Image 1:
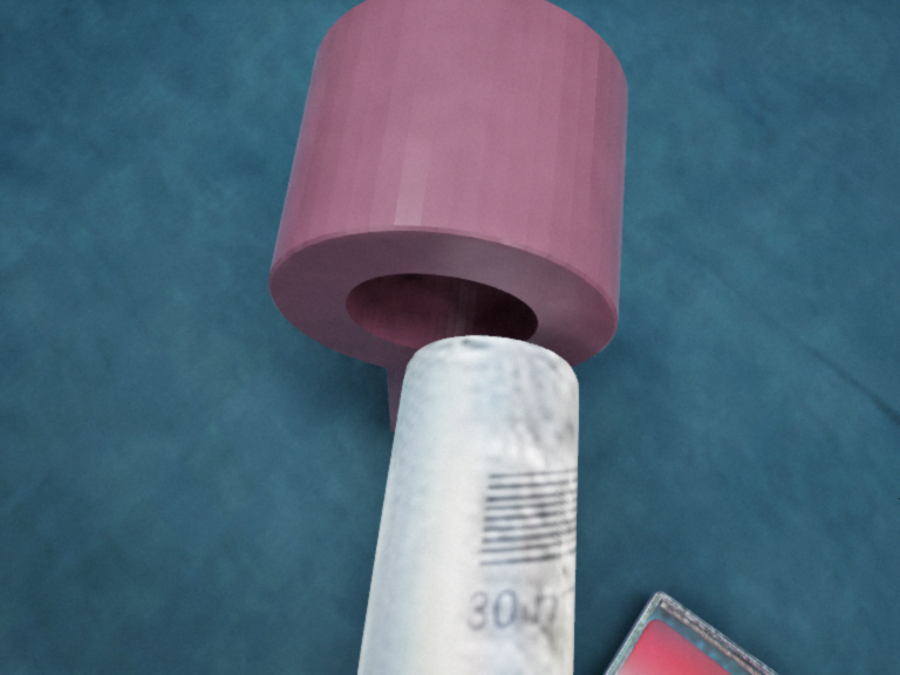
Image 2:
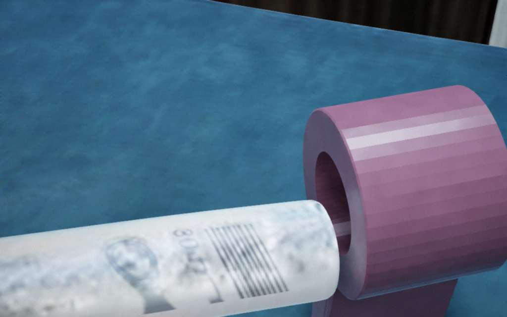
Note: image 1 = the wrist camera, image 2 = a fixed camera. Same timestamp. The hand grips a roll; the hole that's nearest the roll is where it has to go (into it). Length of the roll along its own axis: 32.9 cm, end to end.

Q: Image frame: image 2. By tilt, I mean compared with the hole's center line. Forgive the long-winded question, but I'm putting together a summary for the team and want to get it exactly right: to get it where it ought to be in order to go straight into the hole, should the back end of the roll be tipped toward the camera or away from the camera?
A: Away
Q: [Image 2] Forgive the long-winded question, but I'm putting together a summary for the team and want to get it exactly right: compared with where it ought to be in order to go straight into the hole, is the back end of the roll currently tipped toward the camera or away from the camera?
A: Toward
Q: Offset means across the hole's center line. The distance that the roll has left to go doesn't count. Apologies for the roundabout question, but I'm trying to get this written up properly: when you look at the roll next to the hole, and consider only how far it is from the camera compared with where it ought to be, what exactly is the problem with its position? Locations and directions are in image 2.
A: It's too close to the camera
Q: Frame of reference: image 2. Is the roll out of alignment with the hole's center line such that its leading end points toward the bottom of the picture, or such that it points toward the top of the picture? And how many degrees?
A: 3 degrees down
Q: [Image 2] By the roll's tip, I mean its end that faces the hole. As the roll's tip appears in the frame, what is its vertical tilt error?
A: Tip tilted down
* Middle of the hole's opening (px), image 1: (441, 317)
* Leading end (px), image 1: (492, 372)
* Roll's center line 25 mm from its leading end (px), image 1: (481, 489)
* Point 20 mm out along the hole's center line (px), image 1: (429, 412)
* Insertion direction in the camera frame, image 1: [0.11, -0.91, 0.39]
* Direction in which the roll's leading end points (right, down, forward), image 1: [0.10, -0.87, 0.48]
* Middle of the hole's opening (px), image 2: (332, 204)
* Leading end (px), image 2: (322, 248)
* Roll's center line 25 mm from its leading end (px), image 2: (255, 258)
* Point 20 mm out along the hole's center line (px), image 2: (278, 214)
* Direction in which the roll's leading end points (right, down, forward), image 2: [0.96, -0.10, 0.28]
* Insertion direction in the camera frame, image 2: [0.96, -0.17, 0.21]
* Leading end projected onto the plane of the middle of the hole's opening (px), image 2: (341, 245)
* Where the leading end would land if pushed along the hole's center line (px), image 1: (495, 342)
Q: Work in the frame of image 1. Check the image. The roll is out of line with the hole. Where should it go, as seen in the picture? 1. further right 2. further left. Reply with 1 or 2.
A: 2
